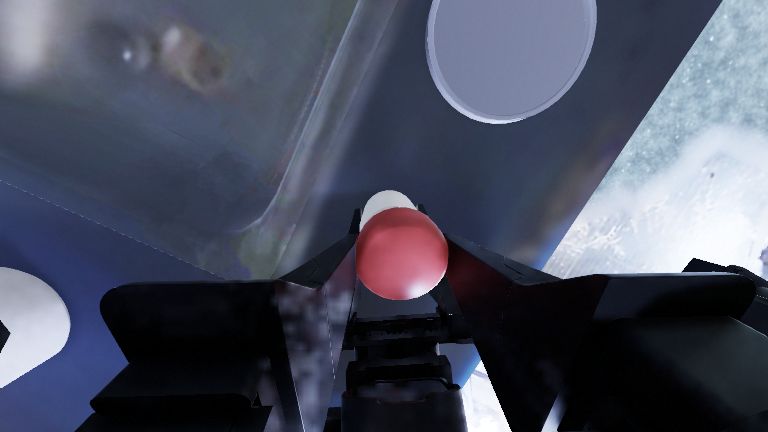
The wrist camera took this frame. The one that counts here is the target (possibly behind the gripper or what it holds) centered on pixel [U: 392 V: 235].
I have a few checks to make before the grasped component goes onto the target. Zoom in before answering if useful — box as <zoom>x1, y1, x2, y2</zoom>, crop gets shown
<zoom>320, 190, 440, 310</zoom>
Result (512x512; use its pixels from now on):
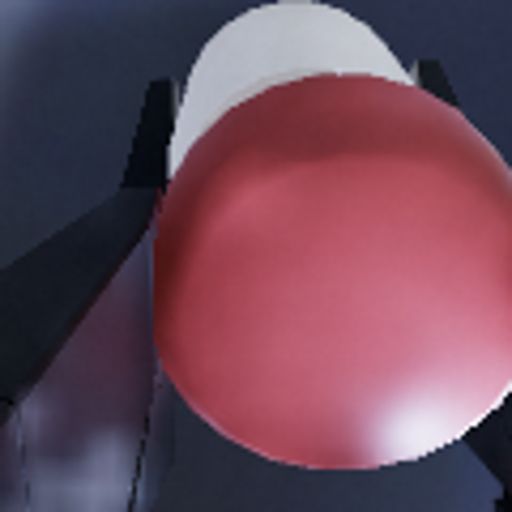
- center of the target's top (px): [309, 196]
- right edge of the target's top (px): [437, 171]
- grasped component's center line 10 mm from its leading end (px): [348, 289]
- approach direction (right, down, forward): [-0.01, -0.20, 0.98]
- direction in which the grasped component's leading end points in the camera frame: [-0.04, -0.30, 0.95]
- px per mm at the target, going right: 7.6
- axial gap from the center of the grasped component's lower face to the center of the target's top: 16.8 mm
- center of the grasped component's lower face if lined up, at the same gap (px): [316, 237]
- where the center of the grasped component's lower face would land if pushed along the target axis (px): [328, 206]

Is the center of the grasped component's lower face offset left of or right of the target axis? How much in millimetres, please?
2.2 mm right

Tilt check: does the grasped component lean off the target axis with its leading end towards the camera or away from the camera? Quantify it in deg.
6° towards

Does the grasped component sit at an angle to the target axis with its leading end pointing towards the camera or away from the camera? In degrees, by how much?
6° towards

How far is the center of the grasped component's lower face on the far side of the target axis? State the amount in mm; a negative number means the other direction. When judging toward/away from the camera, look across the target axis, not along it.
1.8

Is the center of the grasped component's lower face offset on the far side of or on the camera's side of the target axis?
far side
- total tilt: 6°
